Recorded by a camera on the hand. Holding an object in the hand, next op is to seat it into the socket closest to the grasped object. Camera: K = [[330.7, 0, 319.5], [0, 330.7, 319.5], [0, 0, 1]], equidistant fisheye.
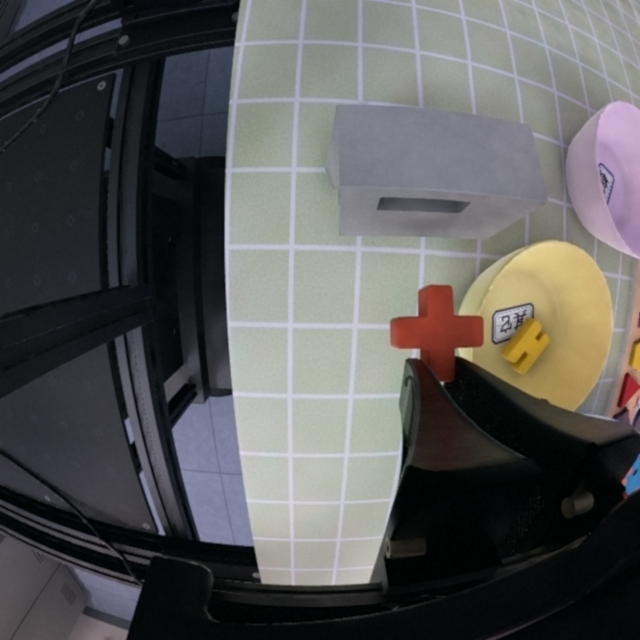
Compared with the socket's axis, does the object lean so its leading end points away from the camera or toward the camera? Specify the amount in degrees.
away, 1°

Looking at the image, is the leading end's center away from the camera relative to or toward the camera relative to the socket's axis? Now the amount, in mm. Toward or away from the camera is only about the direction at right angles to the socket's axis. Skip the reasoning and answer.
away, 9.5 mm

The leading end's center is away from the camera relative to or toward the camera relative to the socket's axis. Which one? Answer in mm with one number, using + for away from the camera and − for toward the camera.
9.5

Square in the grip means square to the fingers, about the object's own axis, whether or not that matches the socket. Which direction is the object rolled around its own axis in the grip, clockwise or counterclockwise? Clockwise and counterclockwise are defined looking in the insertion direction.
counterclockwise

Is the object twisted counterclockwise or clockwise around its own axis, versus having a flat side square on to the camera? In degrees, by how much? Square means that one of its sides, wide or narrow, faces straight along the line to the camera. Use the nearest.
clockwise, 19°

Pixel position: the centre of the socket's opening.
(423, 205)

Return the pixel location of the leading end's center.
(434, 286)

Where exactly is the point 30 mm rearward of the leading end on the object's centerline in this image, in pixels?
(436, 371)

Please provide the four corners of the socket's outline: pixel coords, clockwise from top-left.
(380, 196), (472, 201), (459, 213), (376, 210)

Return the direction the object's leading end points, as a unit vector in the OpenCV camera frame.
[-0.02, -1.00, 0.04]

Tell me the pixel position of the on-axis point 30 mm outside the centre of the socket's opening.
(428, 292)

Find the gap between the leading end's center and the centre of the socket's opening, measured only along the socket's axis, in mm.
27.1 mm

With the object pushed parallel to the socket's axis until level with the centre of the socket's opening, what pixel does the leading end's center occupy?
(430, 213)
